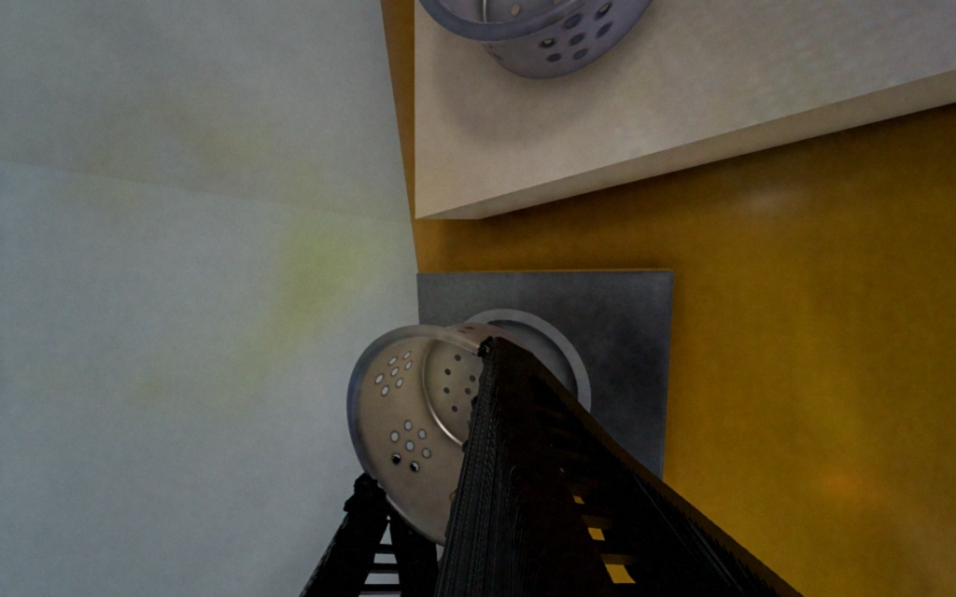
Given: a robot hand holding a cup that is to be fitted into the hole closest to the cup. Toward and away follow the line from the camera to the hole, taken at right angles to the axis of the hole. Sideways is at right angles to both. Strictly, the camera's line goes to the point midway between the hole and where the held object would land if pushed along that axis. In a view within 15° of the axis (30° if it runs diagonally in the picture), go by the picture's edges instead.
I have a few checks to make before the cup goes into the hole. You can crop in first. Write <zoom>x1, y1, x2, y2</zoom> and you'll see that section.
<zoom>320, 220, 650, 550</zoom>
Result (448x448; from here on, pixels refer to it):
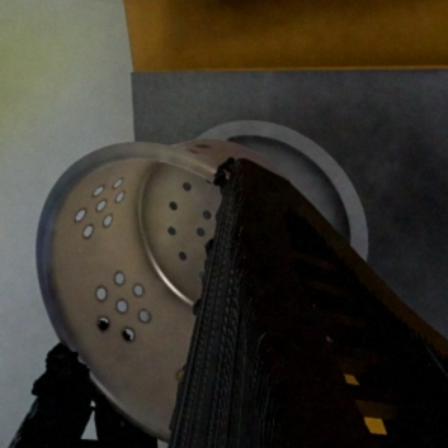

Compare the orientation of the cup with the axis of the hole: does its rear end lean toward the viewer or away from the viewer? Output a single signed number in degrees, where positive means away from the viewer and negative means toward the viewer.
0

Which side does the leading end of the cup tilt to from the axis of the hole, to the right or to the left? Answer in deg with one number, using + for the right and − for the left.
-3

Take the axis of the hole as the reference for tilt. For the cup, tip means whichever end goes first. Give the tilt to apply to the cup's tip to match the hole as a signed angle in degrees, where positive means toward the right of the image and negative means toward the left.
+3°

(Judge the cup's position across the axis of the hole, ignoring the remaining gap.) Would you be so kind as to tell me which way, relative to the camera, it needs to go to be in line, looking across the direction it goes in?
Away from the camera

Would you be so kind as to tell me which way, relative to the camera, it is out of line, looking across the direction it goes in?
Toward the camera
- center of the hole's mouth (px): (255, 224)
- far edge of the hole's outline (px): (204, 274)
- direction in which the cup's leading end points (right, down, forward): [0.41, -0.17, 0.90]
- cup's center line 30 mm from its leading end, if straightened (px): (165, 282)
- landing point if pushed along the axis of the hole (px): (254, 200)
